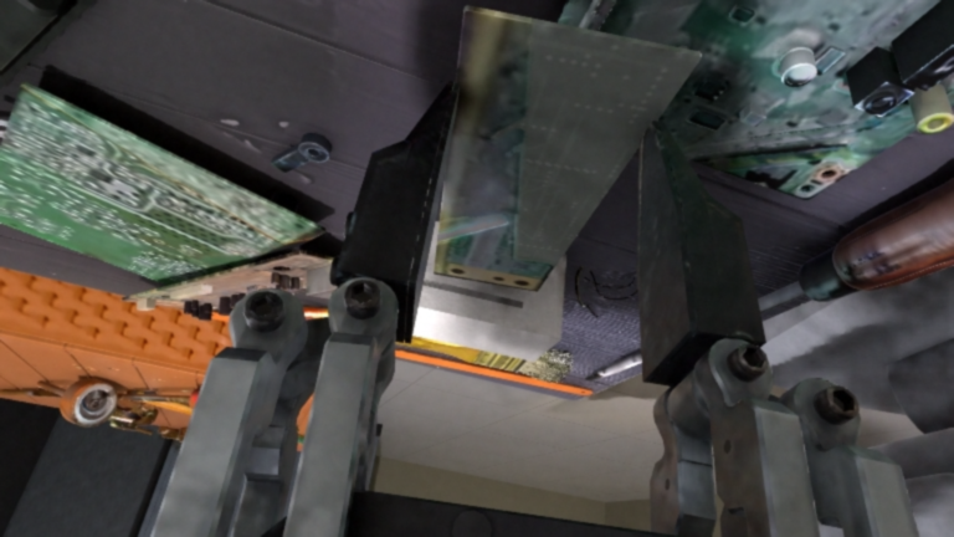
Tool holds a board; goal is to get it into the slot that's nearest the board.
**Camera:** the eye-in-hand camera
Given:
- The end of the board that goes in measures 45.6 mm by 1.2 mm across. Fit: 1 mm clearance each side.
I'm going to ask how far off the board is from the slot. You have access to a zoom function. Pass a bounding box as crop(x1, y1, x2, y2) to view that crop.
crop(320, 0, 790, 470)
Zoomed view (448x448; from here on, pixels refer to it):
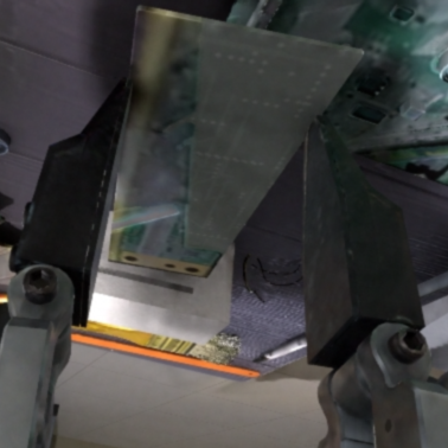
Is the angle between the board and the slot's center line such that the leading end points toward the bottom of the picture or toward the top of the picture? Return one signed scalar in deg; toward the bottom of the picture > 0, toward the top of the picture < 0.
-6
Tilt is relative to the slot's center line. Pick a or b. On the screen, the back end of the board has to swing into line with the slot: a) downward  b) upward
b
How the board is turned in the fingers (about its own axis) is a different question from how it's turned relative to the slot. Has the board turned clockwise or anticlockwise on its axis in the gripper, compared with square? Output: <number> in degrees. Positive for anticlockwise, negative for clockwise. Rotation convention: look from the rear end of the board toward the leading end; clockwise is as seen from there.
+1
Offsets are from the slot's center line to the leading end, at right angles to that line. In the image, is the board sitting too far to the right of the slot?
Yes
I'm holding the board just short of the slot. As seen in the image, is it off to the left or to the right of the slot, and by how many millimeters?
To the right, 2 mm
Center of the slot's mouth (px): (145, 279)
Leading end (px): (157, 268)
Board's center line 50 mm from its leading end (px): (174, 226)
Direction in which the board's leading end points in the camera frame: [-0.11, 0.33, 0.94]
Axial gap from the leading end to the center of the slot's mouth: 14 mm
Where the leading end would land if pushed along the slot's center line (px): (149, 281)
